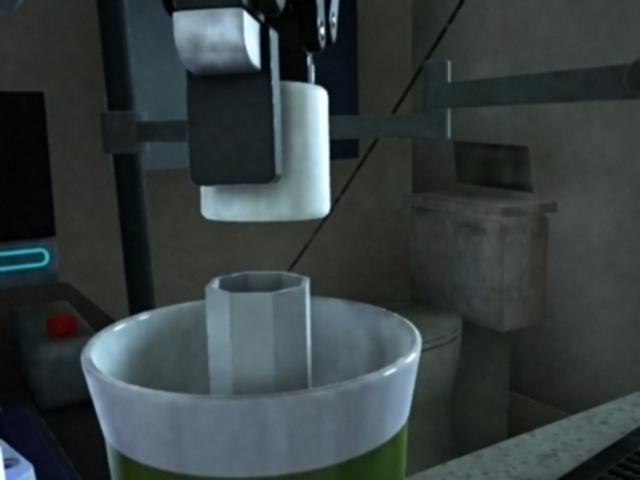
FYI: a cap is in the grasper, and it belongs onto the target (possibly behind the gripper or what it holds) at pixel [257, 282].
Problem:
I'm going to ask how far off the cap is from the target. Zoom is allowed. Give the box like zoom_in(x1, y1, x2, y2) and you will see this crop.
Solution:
zoom_in(130, 120, 380, 370)
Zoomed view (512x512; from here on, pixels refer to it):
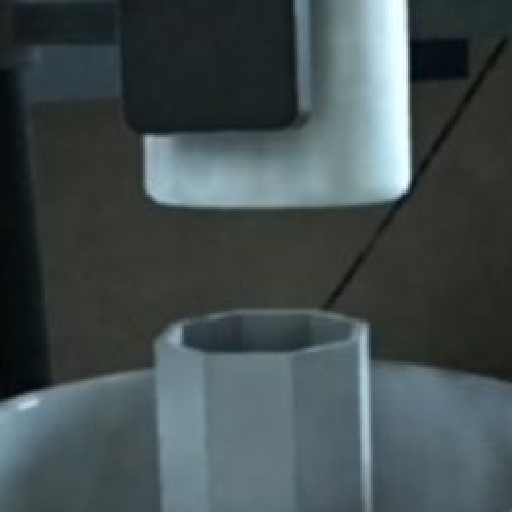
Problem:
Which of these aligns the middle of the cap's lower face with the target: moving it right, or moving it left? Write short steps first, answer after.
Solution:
Leading end at (278, 199), target at (262, 331)
Gap along the axis ≈ 17.8 mm
Pushed straight on, it lands at (282, 332)
Its miss has a component of 20.8 px right
Scale that way ≈ 7.54 px/mm
Offset = 20.8 / 7.54 = 2.8 mm
Answer: Left
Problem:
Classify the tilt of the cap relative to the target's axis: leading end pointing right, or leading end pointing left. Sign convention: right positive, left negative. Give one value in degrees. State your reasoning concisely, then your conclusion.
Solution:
Leading end at (278, 199)
10 mm back along its center line: (277, 123)
If it were straight, that would be at (275, 123)
The difference has a component of 1.5 px right
At about 7.72 px/mm, that's 1.5 / 7.72 = 0.2 mm
Its top leans asin(0.2 / 10) = 1° that way, so its leading end points left
Answer: -1
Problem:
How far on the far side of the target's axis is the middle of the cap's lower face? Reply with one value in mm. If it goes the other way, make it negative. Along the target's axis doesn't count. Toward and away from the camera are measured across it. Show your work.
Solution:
Leading end at (278, 199), target at (262, 331)
Gap along the axis ≈ 17.8 mm
Pushed straight on, it lands at (282, 332)
Its miss has a component of 1.5 px towards the camera
Scale that way ≈ 1.66 px/mm
Offset = 1.5 / 1.66 = 0.9 mm
Answer: -0.9
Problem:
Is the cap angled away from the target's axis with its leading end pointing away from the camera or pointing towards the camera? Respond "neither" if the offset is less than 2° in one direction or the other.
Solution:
Towards
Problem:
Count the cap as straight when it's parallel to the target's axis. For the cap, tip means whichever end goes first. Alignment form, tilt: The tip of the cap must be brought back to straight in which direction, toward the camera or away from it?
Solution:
The tip must be brought back 4° away from the camera.
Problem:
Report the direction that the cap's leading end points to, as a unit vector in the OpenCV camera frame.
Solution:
[0.01, 1.00, 0.09]
